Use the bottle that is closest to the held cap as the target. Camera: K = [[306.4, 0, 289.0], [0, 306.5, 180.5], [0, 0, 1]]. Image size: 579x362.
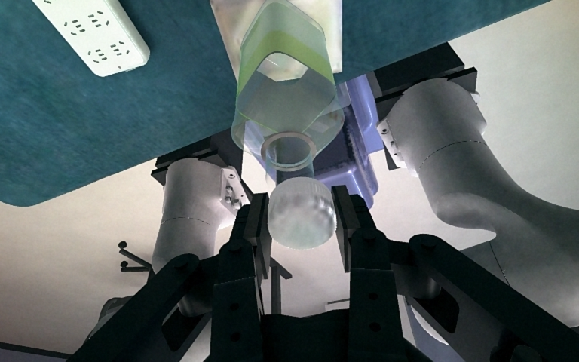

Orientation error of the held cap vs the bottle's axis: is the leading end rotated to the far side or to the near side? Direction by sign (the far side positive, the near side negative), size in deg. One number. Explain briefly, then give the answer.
If it were straight, the held cap would be seen about 55° from end-on
It's seen about 39° from end-on
Its tail end leans 55 - 39 = 16° to the near side, so its leading end points to the far side
Answer: 16

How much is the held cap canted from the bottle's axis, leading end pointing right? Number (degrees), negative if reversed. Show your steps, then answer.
Leading end at (300, 202)
10 mm back along its center line: (301, 216)
If it were straight, that would be at (302, 219)
The difference has a component of 0.4 px left
At about 2.1 px/mm, that's 0.4 / 2.1 = 0.2 mm
Its tail end leans asin(0.2 / 10) = 1° that way, so its leading end points right
Answer: 1

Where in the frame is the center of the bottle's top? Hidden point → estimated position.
(288, 153)

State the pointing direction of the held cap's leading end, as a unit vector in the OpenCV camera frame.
[-0.01, -0.58, 0.82]
